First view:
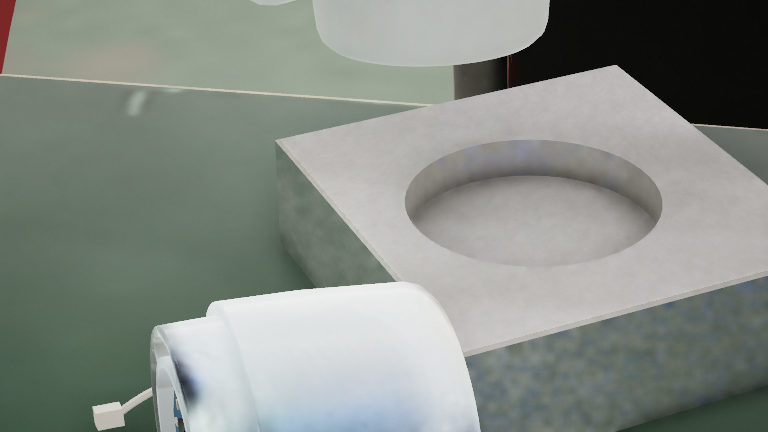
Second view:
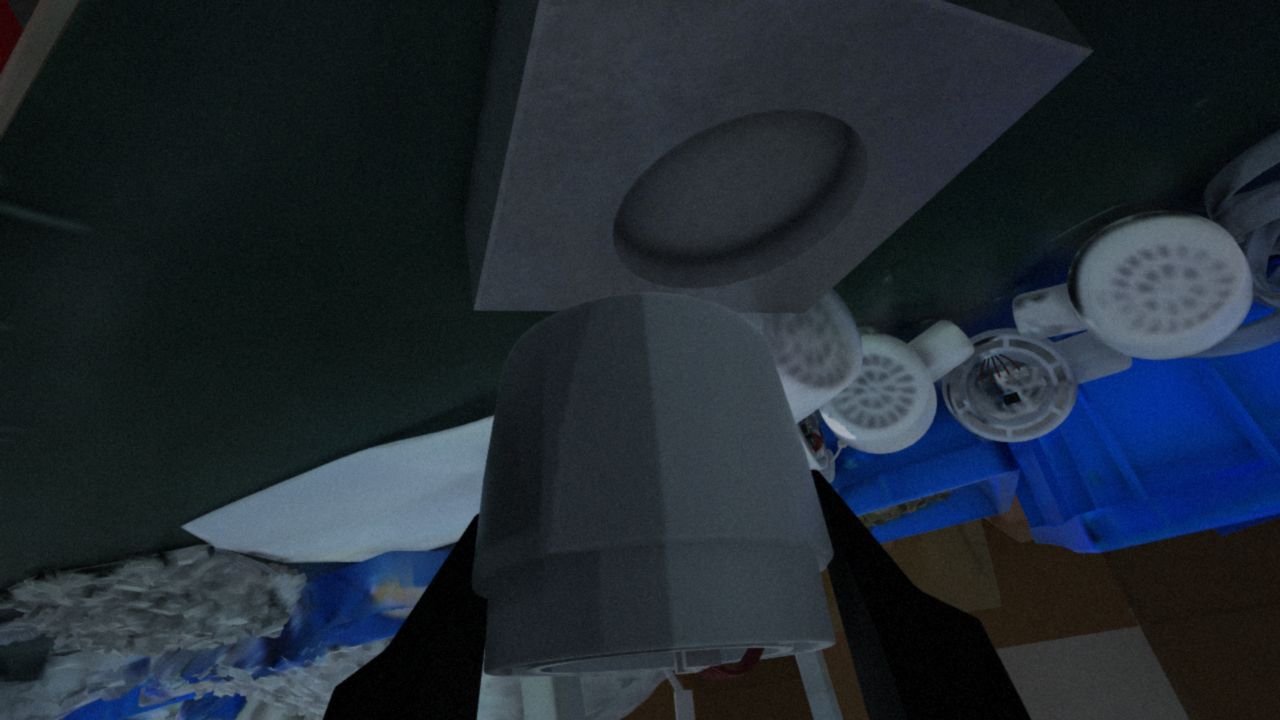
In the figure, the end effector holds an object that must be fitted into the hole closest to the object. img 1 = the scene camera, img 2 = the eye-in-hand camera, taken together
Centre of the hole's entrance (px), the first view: (533, 199)
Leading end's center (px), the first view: (432, 39)
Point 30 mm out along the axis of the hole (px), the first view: (535, 85)
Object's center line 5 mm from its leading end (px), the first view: (432, 19)
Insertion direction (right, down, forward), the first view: [0.02, 0.87, 0.50]
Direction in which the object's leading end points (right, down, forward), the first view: [0.04, 0.94, 0.35]
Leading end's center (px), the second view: (636, 363)
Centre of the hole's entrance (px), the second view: (738, 216)
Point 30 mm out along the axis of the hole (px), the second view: (778, 325)
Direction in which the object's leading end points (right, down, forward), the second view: [-0.07, -0.85, 0.51]
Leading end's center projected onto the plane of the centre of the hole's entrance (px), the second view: (608, 241)
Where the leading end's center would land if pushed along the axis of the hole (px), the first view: (433, 157)
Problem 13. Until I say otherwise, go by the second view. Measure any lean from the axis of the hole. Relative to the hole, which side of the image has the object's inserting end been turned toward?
Right
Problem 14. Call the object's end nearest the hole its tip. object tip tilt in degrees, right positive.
6
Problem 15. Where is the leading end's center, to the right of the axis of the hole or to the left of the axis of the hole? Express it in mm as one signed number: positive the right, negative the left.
-30.8
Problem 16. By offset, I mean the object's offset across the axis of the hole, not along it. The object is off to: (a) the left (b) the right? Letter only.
a
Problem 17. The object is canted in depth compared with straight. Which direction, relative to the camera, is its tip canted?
Away from the camera
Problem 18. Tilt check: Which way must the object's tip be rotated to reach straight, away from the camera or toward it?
The tip must be rotated 8° toward the camera.
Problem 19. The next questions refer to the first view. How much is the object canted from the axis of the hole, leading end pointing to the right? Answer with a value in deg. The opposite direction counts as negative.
2
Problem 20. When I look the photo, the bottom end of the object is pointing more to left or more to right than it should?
right
